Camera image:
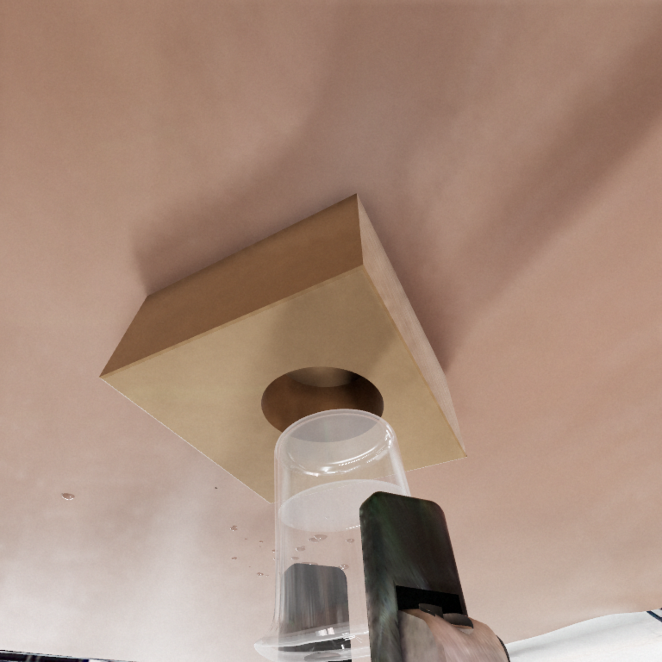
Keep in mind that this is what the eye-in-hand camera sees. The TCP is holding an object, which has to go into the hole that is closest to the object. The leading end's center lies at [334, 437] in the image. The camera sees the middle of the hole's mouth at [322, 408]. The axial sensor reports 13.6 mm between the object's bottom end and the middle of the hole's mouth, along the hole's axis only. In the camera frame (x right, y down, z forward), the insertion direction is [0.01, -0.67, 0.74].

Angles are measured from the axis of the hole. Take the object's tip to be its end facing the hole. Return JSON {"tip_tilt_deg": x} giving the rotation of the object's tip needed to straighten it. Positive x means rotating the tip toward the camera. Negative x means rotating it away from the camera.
{"tip_tilt_deg": -3}

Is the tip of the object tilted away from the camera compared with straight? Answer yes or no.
no

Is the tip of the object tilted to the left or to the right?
The tip is tilted to the left.

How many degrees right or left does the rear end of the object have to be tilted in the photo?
7° left.

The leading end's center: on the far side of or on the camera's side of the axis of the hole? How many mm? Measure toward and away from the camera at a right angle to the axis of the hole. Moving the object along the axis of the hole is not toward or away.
camera's side, 0.9 mm

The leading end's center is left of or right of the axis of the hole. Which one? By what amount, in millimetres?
right, 4.8 mm

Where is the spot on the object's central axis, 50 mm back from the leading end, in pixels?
[355, 599]

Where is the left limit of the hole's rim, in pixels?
[261, 407]

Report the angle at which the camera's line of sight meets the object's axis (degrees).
61°

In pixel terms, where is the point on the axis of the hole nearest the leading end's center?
[321, 438]

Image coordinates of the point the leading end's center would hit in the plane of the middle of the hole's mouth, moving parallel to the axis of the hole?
[334, 407]
